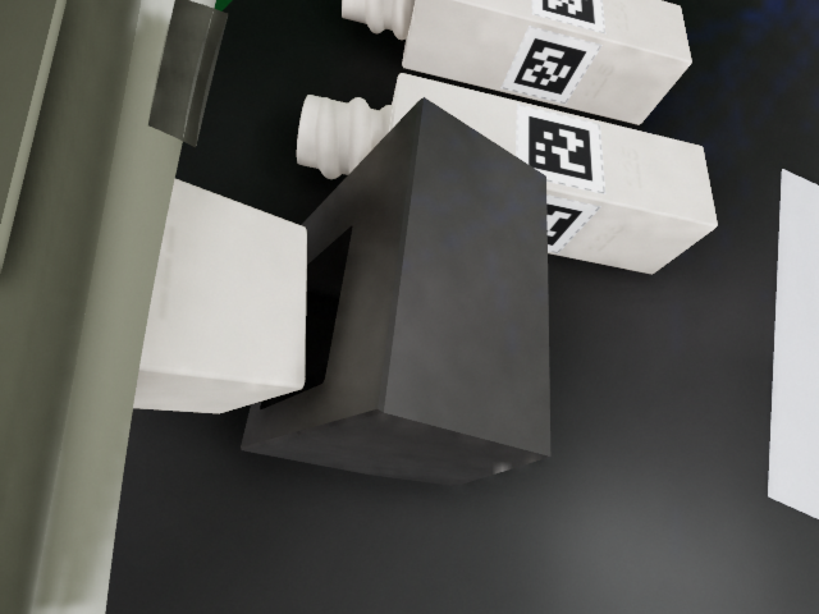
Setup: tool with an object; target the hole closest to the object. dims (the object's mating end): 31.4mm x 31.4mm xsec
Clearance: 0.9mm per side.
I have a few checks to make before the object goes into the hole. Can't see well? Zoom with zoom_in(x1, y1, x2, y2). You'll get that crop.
zoom_in(70, 120, 420, 470)
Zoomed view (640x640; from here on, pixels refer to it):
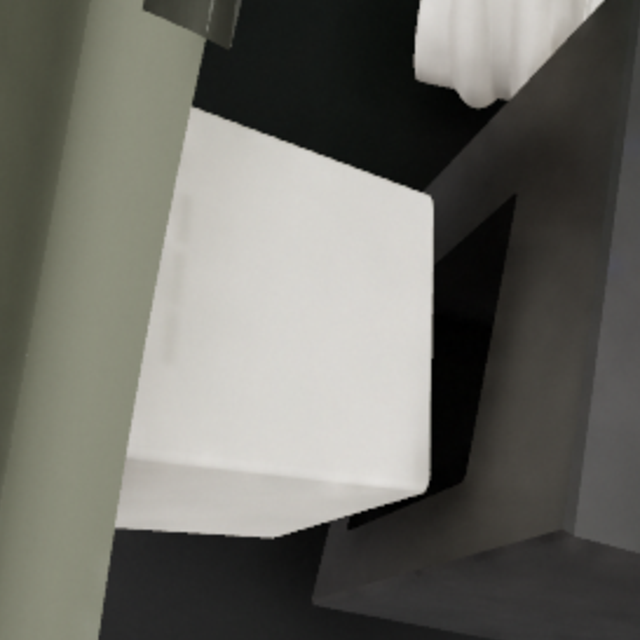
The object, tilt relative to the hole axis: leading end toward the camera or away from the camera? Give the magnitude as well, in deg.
14° away
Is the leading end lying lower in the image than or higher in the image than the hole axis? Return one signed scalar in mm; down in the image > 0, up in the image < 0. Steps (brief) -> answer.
Leading end at (352, 375), hole at (427, 370)
Gap along the axis ≈ 8.1 mm
Pushed straight in, it lands at (420, 396)
Its miss has a component of 27.7 px down in the image
Scale that way ≈ 8.76 px/mm
Offset = 27.7 / 8.76 = 3.2 mm
=> 3.2
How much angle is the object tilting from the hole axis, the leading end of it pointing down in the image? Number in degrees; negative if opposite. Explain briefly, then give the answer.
Leading end at (352, 375)
20 mm back along its center line: (164, 337)
If it were straight, that would be at (161, 314)
The difference has a component of 19.5 px down in the image
At about 10.35 px/mm, that's 19.5 / 10.35 = 1.9 mm
Its rear end leans asin(1.9 / 20) = 5° that way, so its leading end points up in the image
=> -5
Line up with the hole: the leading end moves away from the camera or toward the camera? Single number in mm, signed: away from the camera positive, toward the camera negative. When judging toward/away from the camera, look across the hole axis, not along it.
0.8
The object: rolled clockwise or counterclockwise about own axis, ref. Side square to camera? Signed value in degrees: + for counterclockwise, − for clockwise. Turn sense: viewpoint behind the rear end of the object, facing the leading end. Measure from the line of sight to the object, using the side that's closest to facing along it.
21
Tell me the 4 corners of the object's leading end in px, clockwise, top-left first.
(292, 289), (437, 195), (434, 492), (275, 539)
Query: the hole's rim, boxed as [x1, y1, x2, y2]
[346, 190, 518, 532]
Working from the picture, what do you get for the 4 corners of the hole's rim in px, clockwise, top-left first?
(402, 293), (518, 190), (464, 481), (346, 532)
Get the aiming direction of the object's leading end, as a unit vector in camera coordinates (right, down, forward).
[0.70, 0.21, 0.69]
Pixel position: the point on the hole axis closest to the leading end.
(360, 347)
